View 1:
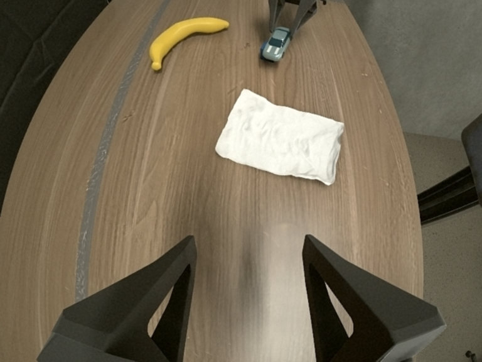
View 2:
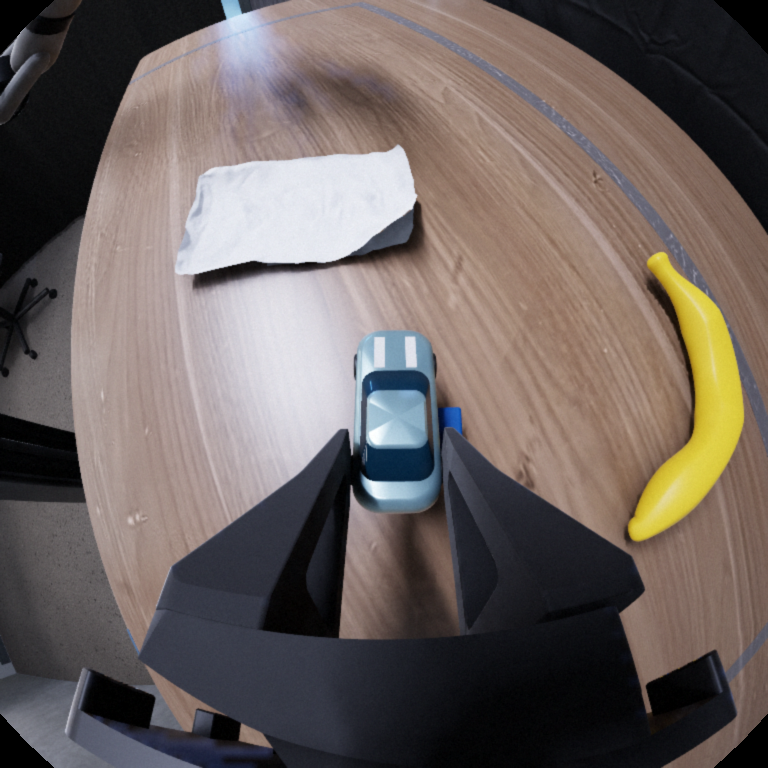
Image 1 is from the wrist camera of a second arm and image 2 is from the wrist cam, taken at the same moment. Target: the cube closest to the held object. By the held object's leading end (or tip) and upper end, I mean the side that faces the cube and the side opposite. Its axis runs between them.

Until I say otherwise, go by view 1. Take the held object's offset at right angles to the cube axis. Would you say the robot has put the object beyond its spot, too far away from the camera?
No
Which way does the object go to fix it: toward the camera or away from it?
Away from the camera, 9.8 mm.
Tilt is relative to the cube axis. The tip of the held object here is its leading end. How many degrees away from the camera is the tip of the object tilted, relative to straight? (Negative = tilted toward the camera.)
12°
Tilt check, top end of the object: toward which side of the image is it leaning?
Left
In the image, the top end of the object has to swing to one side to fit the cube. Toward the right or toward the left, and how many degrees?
Toward the right, 4°
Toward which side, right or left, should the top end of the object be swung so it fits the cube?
right
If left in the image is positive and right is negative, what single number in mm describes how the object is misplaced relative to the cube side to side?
-13.2 mm
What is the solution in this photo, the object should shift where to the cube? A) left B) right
A
